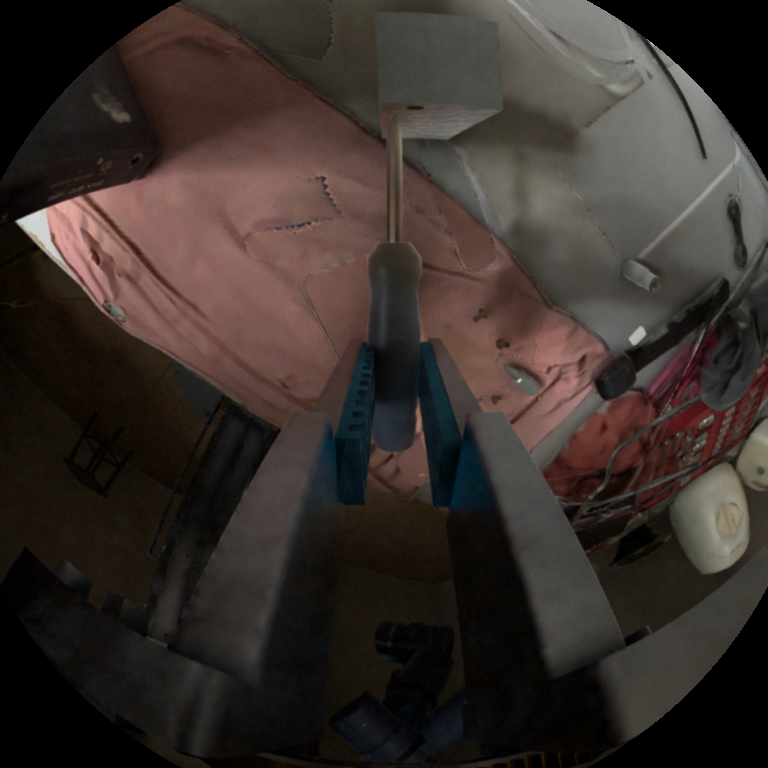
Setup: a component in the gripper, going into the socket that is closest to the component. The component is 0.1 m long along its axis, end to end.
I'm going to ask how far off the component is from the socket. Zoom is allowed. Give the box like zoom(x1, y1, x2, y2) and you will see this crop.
zoom(320, 80, 450, 210)
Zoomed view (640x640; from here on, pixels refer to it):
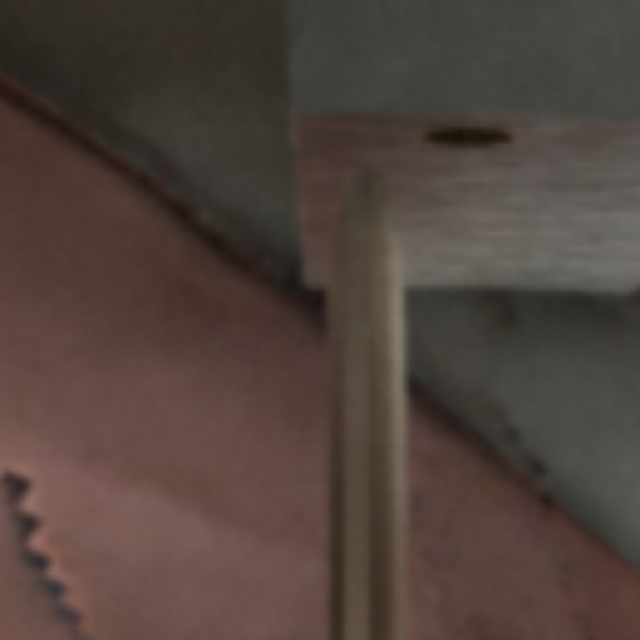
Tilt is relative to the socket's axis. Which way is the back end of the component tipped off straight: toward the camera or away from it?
The back end is tipped toward the camera.
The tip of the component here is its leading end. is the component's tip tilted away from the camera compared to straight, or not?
yes
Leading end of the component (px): (362, 167)
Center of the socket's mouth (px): (468, 137)
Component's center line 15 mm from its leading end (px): (366, 415)
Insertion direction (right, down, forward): [-0.04, -0.78, -0.63]
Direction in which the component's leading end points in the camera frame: [-0.01, -0.88, -0.47]
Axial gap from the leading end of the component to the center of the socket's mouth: 1.8 mm
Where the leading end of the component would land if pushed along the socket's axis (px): (361, 138)
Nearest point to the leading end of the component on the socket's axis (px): (469, 167)
